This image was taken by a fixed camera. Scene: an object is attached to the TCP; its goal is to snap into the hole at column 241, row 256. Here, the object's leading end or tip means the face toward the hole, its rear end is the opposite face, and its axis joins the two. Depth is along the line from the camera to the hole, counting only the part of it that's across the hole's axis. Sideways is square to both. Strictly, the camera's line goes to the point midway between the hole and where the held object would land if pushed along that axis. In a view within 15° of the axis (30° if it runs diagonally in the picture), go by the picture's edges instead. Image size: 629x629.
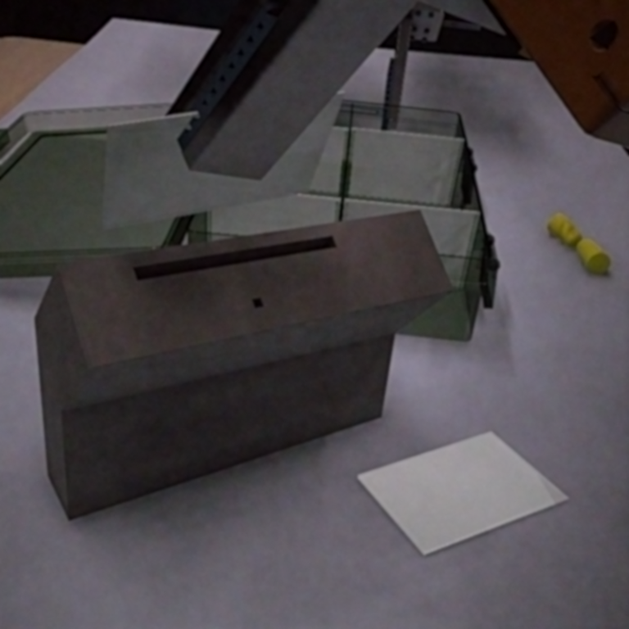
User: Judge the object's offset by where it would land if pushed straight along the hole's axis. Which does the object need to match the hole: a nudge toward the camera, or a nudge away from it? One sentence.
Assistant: It needs a nudge toward the camera.

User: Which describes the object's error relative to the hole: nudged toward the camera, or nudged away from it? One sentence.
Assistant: It's nudged away from the camera.

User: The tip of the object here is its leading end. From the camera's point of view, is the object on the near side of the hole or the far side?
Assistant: The far side.

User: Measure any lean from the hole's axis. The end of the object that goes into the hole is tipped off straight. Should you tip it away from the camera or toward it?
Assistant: away

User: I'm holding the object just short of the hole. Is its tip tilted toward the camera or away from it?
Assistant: Toward the camera.

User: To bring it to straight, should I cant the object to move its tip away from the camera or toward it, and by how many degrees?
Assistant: Tip away from the camera, 2°

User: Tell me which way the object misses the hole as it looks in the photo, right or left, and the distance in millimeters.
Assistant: Left, 15.1 millimeters

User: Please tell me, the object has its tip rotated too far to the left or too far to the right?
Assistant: Too far to the right.
